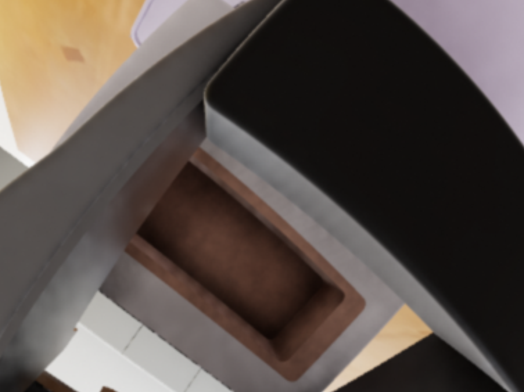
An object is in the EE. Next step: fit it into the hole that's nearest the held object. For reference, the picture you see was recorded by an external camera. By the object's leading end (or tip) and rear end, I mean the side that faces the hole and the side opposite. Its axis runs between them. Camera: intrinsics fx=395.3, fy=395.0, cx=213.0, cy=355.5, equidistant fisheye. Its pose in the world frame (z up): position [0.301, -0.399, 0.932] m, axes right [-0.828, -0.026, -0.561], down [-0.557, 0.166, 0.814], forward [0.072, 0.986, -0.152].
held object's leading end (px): (375,193)
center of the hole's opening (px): (230,255)
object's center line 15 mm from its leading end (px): (424,196)
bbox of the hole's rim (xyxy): [101, 136, 347, 364]
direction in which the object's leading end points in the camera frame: [-0.01, -0.40, 0.92]
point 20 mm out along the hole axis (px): (243,272)

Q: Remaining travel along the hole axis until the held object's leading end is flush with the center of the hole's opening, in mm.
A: Can't tell exactly from nearly end-on: roughly 23 to 34 mm. A side view would settle it.
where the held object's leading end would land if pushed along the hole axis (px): (319,193)

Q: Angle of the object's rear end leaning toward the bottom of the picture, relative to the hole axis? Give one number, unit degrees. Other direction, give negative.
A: +1

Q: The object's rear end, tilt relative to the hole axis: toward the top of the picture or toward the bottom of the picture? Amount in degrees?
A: 1 deg down

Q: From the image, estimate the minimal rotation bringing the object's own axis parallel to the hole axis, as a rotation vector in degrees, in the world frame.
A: [3, -2, -1]

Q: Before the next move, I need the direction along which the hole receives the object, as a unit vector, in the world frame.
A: [0.33, 0.85, -0.41]

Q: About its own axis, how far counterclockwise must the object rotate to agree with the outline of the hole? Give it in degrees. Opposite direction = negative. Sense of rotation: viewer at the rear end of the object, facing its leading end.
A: -4

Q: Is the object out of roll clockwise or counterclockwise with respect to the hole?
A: counterclockwise

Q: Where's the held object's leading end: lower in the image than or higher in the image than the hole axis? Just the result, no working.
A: higher
